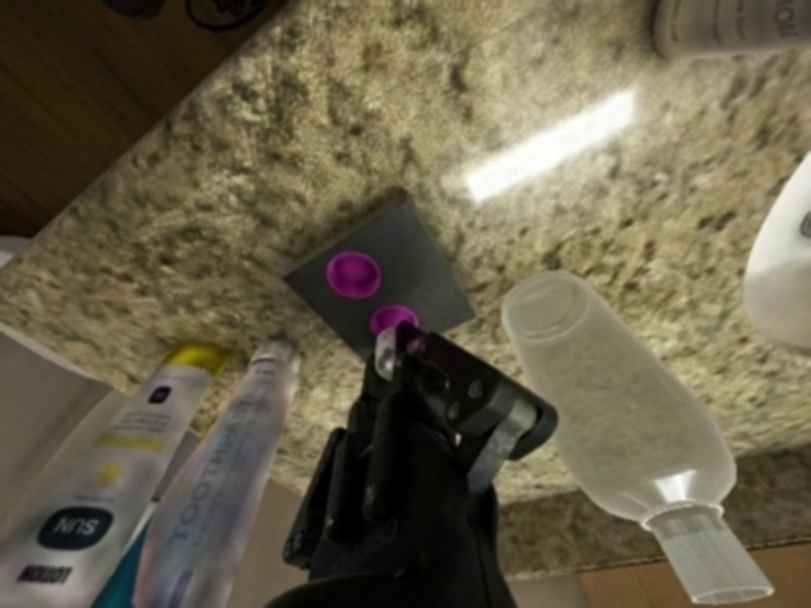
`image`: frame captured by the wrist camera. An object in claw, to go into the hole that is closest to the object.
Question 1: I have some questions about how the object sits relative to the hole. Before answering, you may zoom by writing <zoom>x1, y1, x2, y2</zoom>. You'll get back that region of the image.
<zoom>310, 250, 470, 410</zoom>
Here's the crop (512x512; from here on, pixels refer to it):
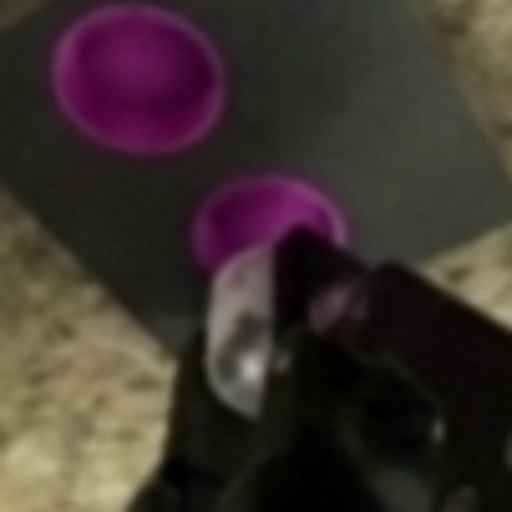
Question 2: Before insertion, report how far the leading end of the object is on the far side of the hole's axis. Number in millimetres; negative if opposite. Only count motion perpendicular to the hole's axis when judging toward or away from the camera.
2.6
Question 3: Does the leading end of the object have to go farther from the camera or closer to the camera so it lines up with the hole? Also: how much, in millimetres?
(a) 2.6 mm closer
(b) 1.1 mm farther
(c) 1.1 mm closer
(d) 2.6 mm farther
a
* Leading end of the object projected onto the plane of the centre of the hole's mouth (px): [282, 249]
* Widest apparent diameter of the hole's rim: 140 px
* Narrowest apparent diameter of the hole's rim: 107 px
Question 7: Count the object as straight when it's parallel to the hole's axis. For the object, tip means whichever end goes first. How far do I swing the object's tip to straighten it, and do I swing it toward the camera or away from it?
5°, toward the camera
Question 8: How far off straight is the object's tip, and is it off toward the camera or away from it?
5°, away from the camera
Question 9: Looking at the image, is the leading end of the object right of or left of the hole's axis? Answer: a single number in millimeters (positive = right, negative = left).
3.5
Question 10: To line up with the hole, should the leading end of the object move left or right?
Left
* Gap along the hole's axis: 16.3 mm
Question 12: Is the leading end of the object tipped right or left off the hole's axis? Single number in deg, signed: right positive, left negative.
-3
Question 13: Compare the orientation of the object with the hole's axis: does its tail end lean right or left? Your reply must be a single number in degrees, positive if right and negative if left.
3
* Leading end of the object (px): [280, 299]
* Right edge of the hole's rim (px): [337, 242]
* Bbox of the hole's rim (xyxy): [197, 182, 336, 290]
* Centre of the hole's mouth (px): [267, 239]
